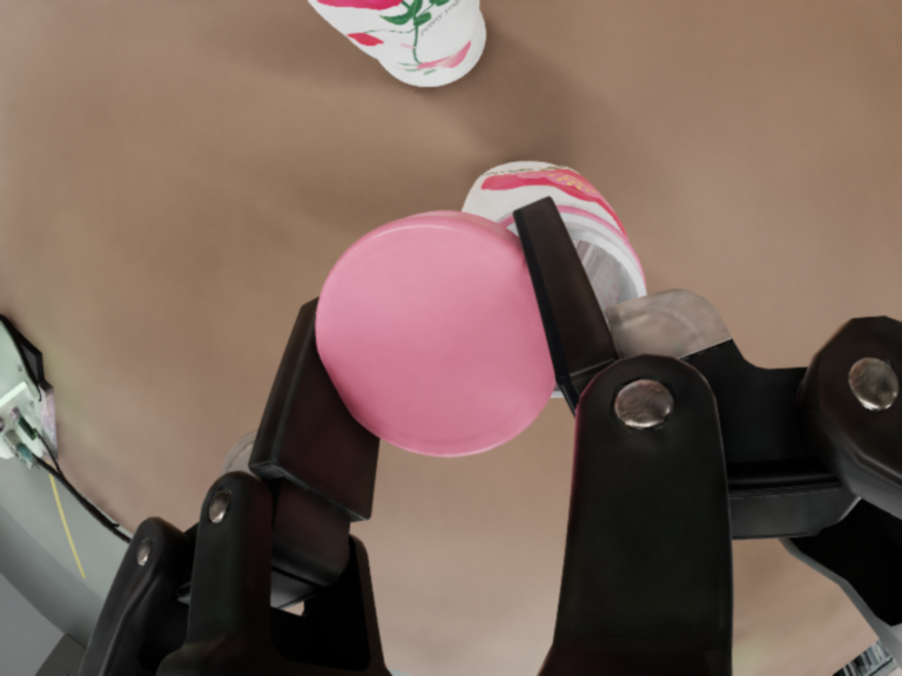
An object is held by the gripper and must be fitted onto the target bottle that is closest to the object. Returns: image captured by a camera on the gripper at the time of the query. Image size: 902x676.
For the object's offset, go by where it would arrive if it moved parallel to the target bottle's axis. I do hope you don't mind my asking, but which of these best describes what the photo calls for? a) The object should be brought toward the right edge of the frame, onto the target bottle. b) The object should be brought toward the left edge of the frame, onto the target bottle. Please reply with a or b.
a
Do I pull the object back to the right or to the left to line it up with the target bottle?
right
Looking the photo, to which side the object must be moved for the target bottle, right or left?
Right
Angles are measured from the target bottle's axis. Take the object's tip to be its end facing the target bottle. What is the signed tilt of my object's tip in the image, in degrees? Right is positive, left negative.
5°
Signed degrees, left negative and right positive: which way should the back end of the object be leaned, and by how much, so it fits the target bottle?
+5°
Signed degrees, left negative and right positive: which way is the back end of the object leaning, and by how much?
-5°
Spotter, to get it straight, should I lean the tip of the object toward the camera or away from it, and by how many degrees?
Toward the camera, 3°
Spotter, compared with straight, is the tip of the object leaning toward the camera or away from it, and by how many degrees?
Away from the camera, 3°
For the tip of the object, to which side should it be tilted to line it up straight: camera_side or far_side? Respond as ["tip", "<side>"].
["tip", "camera_side"]
